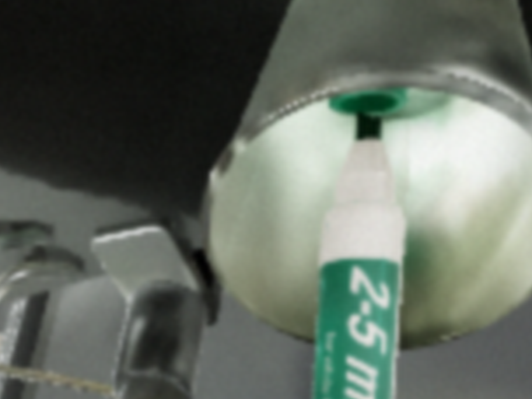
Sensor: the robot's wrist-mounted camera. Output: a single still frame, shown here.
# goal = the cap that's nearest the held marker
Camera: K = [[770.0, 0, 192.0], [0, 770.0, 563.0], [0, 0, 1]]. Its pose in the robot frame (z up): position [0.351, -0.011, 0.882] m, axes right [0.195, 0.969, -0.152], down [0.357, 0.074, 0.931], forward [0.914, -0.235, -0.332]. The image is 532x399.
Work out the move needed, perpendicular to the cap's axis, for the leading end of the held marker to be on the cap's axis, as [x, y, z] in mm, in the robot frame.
[3.3, 0.0, -2.2]

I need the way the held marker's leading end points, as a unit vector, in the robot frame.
[-0.46, -0.01, -0.89]

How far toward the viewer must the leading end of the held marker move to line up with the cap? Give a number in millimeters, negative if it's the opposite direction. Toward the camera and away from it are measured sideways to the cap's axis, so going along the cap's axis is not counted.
-4.0

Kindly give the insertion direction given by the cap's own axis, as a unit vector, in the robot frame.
[-0.57, 0.00, -0.82]

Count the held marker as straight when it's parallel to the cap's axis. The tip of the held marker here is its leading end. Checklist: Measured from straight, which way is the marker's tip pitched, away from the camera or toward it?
The tip is pitched 7° away from the camera.

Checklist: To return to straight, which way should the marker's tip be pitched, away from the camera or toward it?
The tip should be pitched 7° toward the camera.

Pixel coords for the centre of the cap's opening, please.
[368, 104]

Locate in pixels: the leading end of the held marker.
[366, 112]

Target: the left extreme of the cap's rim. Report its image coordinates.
[337, 105]

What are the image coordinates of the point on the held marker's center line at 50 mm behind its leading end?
[351, 362]

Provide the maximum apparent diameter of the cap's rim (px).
61 px

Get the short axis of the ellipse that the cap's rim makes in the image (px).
20 px

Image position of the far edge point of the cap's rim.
[367, 113]

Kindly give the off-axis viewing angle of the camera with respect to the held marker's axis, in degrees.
67°

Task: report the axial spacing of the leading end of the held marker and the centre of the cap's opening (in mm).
2.7 mm

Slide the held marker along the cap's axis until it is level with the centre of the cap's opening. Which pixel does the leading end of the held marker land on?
[367, 97]
